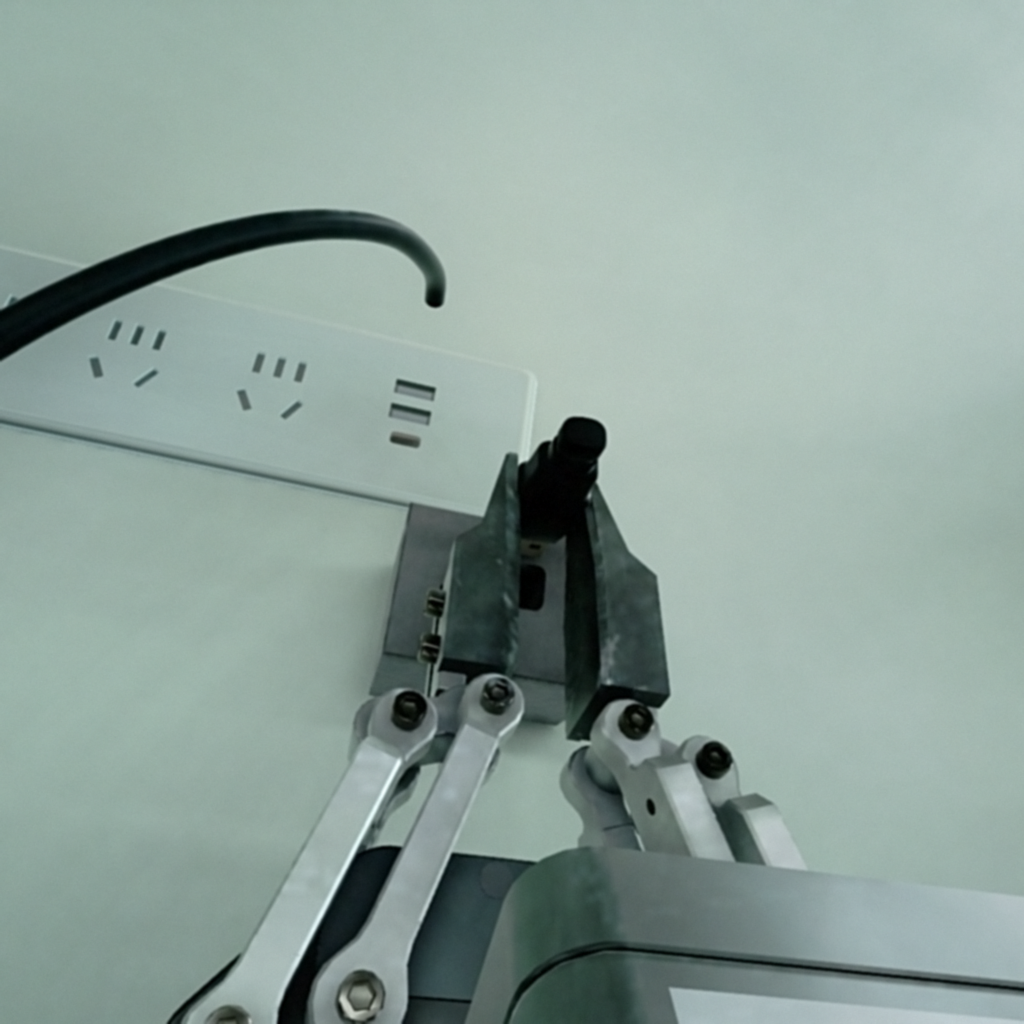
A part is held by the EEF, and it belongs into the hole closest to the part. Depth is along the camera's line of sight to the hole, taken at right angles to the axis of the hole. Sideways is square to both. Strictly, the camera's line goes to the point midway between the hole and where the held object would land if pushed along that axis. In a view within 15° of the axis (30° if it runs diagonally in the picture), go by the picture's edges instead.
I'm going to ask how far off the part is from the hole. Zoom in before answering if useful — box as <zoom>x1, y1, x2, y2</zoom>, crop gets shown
<zoom>420, 360, 670, 610</zoom>
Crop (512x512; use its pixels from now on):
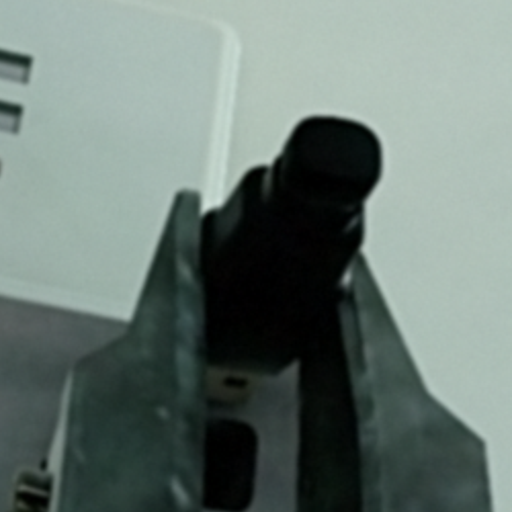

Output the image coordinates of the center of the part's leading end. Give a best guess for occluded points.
(199, 380)

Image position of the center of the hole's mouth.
(179, 455)

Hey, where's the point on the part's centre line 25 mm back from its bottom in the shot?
(255, 288)

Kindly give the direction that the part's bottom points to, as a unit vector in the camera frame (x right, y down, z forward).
[-0.23, 0.42, 0.88]

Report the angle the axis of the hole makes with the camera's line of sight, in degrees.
25

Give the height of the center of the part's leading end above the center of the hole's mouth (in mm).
0.1

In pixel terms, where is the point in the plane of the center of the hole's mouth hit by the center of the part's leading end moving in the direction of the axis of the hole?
(199, 380)

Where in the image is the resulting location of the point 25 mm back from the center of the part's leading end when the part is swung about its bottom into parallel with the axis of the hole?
(255, 287)

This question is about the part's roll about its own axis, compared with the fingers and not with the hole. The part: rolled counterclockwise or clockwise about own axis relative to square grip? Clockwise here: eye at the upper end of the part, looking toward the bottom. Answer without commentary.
counterclockwise

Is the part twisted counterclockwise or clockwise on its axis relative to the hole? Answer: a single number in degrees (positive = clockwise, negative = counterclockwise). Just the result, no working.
-3

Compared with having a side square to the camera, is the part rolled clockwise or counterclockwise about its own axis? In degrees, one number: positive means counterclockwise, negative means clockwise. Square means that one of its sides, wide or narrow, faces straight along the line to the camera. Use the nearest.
+25

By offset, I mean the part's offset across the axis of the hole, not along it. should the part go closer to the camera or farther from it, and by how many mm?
closer to the camera, 9.7 mm

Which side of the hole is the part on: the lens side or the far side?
the far side

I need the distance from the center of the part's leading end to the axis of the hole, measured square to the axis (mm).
10.0
